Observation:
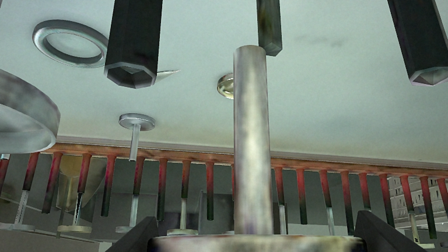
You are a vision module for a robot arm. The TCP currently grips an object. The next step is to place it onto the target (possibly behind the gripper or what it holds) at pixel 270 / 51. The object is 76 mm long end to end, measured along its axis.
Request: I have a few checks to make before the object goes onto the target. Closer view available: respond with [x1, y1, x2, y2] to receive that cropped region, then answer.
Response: [210, 30, 310, 130]
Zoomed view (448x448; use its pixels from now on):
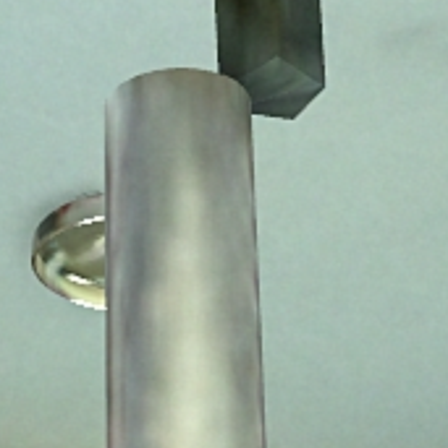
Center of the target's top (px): (272, 97)
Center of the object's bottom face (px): (177, 109)
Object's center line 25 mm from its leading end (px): (184, 382)
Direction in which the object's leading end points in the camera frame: [0.00, -0.94, 0.34]
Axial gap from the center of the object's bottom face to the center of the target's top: 1 mm
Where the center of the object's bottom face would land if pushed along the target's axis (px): (177, 99)
